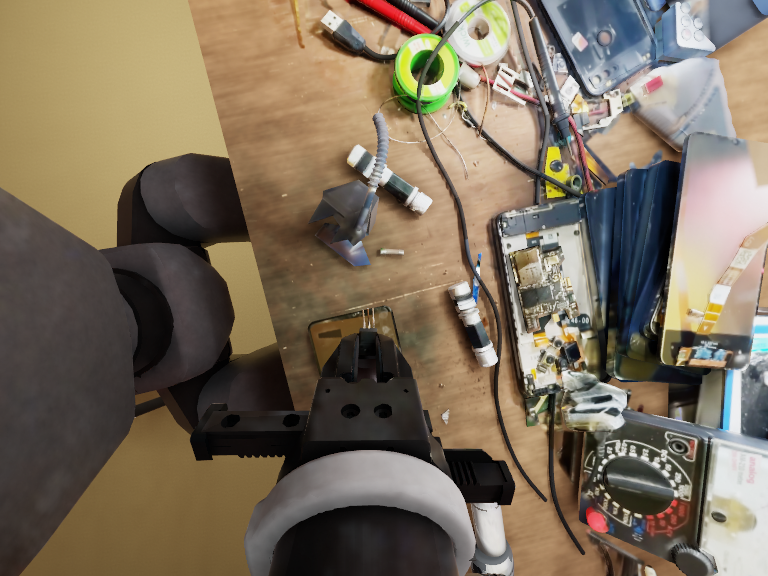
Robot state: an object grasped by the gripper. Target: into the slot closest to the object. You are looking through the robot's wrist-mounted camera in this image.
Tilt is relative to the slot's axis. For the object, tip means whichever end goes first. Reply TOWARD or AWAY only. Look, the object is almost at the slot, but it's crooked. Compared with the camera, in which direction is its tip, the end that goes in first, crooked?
TOWARD
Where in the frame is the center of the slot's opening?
(366, 356)
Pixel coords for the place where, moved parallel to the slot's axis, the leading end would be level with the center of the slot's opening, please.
(366, 355)
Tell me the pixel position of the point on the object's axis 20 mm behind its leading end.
(367, 325)
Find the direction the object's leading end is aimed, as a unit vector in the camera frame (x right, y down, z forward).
[-0.05, 0.93, 0.35]
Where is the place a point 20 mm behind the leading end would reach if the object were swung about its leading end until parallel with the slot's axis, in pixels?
(366, 326)
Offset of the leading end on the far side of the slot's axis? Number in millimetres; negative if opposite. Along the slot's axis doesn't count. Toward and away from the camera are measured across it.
1.6
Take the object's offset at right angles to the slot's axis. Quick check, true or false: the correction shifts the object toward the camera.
True
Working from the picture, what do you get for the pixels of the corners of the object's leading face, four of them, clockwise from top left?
(357, 351), (375, 351), (375, 355), (356, 355)
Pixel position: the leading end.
(366, 353)
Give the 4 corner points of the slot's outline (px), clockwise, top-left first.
(356, 354), (376, 354), (376, 359), (356, 359)
